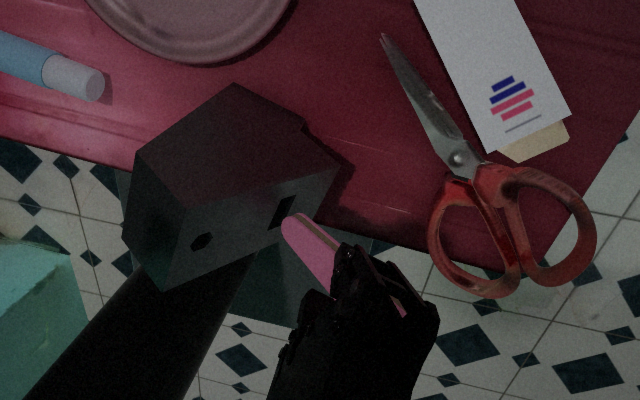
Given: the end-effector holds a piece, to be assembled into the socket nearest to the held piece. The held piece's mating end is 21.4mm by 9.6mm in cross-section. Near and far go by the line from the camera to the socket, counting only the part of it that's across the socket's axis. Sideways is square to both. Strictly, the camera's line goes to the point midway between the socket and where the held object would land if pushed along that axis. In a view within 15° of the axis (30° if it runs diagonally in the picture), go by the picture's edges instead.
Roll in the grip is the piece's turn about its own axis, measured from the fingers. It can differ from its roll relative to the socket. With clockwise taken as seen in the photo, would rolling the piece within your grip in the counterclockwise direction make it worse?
Yes
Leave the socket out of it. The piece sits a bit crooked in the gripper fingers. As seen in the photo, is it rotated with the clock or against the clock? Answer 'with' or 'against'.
against
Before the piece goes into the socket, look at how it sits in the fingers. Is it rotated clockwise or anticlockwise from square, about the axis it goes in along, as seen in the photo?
It's rotated anticlockwise from square.
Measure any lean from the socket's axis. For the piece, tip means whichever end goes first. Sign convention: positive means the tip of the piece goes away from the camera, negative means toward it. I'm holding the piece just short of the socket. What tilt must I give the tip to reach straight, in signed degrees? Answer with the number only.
-4
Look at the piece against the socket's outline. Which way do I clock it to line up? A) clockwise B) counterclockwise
A
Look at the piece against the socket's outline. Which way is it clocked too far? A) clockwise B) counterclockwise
B
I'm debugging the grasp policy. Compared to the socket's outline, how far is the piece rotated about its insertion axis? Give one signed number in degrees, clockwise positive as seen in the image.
-5°
